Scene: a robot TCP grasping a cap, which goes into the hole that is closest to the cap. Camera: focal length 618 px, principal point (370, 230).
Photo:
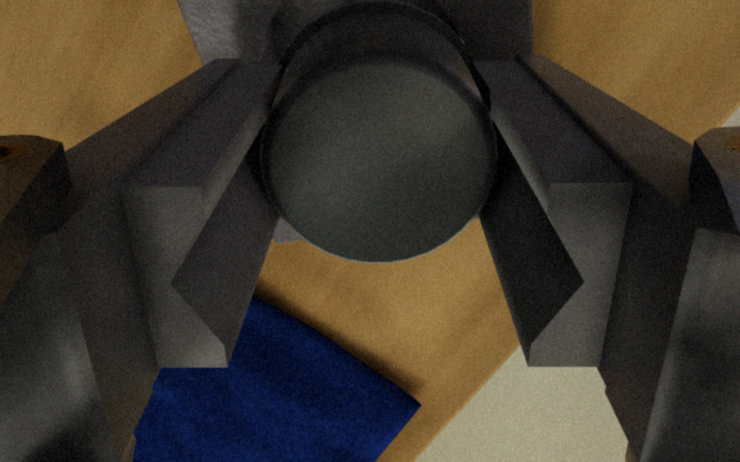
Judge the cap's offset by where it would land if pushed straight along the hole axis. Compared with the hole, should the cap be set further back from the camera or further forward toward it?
Further forward

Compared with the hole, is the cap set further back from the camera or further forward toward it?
Further back

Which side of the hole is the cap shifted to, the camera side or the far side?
The far side, 1 mm.

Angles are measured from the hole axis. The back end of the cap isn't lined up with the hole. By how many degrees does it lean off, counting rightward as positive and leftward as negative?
+1.8°

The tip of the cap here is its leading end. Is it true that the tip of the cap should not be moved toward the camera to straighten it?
No

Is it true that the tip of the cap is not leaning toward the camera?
Yes

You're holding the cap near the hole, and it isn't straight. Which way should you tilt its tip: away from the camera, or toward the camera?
toward

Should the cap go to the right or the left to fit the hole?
It should go to the left.

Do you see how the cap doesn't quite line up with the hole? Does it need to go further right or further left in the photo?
It needs to go further left.

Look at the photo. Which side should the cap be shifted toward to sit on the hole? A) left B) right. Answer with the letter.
A
